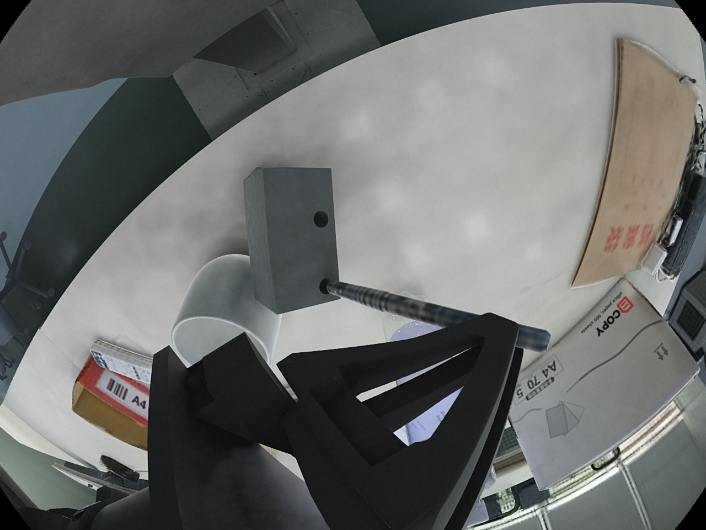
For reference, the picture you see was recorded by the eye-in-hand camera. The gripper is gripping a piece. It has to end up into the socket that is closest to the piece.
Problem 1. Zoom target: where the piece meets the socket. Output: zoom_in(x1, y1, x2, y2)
zoom_in(280, 210, 380, 310)
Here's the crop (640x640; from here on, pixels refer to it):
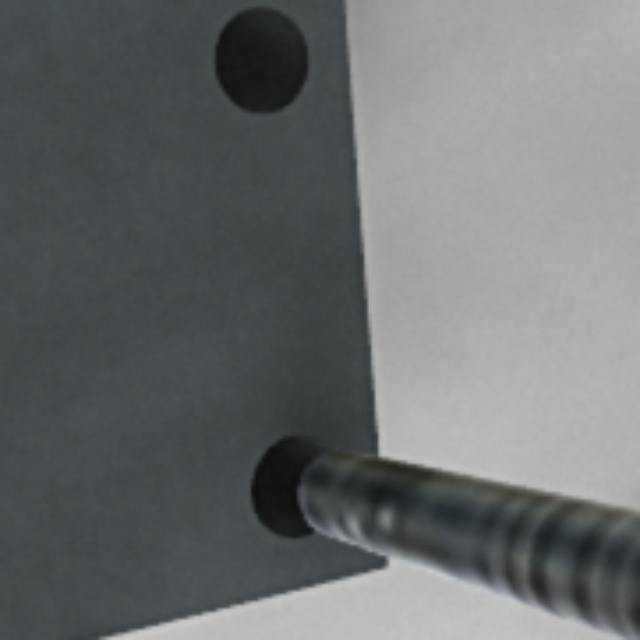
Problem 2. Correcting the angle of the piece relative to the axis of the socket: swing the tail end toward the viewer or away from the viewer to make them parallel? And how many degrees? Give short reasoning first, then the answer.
Leading end at (326, 489)
30 mm back along its center line: (534, 547)
If it were straight, that would be at (510, 545)
The difference has a component of 24.4 px away from the viewer
At about 9.12 px/mm, that's 24.4 / 9.12 = 2.7 mm
Its tail end leans asin(2.7 / 30) = 5° that way, so its leading end points toward the viewer
Answer: 5° toward
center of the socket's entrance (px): (297, 486)
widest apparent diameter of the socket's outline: 106 px
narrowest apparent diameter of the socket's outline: 89 px
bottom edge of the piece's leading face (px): (313, 530)
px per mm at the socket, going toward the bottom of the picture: 9.9
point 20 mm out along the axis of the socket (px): (408, 521)
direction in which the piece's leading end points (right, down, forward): [-0.65, -0.11, 0.75]
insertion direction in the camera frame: [-0.58, -0.10, 0.81]
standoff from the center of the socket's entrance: 5.2 mm
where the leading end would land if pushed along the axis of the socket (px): (299, 480)
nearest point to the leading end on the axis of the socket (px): (324, 495)
